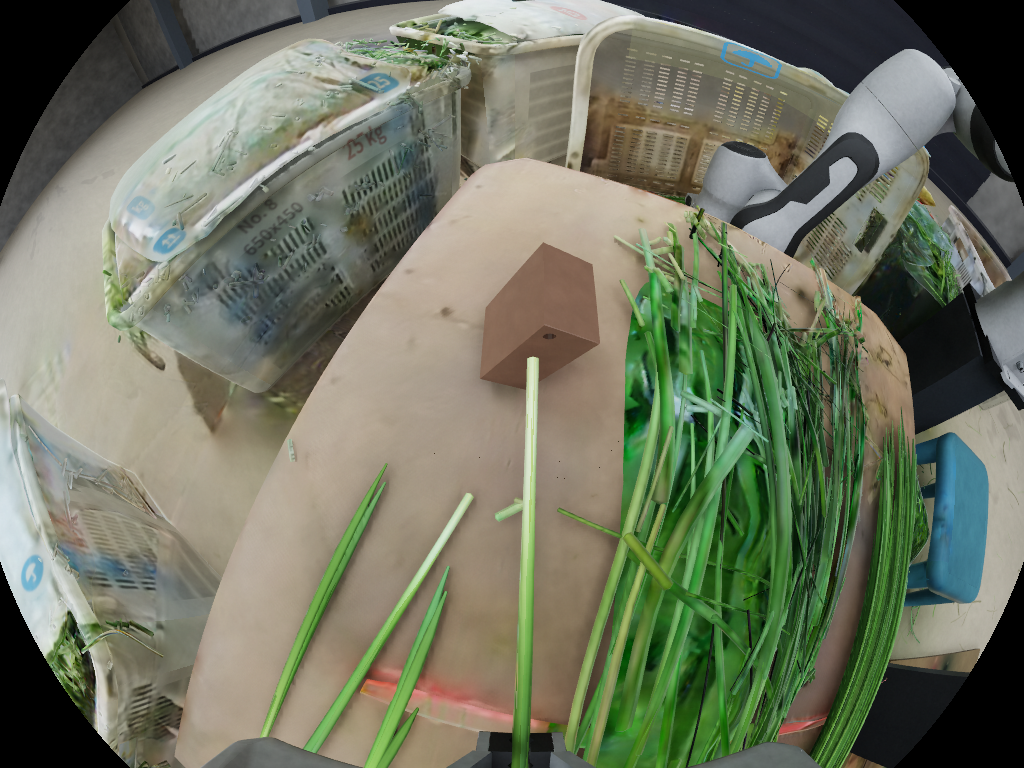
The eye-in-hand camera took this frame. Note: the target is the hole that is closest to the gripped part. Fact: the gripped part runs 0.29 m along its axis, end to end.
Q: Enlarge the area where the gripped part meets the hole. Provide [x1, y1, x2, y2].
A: [480, 290, 620, 430]
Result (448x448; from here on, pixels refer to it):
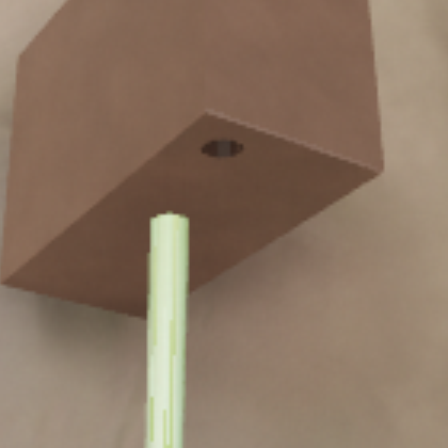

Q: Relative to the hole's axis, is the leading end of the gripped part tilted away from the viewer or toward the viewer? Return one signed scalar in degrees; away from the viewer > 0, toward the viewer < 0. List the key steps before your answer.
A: If it were straight, the gripped part would be seen about 63° from end-on
It's seen about 70° from end-on
Its tail end leans 70 - 63 = 7° away from the viewer, so its leading end points toward the viewer
Answer: -7

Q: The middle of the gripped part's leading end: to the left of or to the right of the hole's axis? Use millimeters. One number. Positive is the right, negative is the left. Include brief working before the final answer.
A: Leading end at (169, 213), hole at (222, 148)
Gap along the axis ≈ 10.0 mm
Pushed straight in, it lands at (170, 146)
Its miss has a component of 51.7 px to the left
Scale that way ≈ 7.45 px/mm
Offset = 51.7 / 7.45 = 6.9 mm
Answer: -6.9

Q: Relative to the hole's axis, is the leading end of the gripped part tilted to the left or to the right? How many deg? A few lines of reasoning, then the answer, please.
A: Leading end at (169, 213)
20 mm back along its center line: (166, 363)
If it were straight, that would be at (167, 357)
The difference has a component of 0.9 px to the left
At about 8.01 px/mm, that's 0.9 / 8.01 = 0.1 mm
Its tail end leans asin(0.1 / 20) = 0° that way
Answer: 0°
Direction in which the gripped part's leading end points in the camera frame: [0.03, -0.96, 0.27]
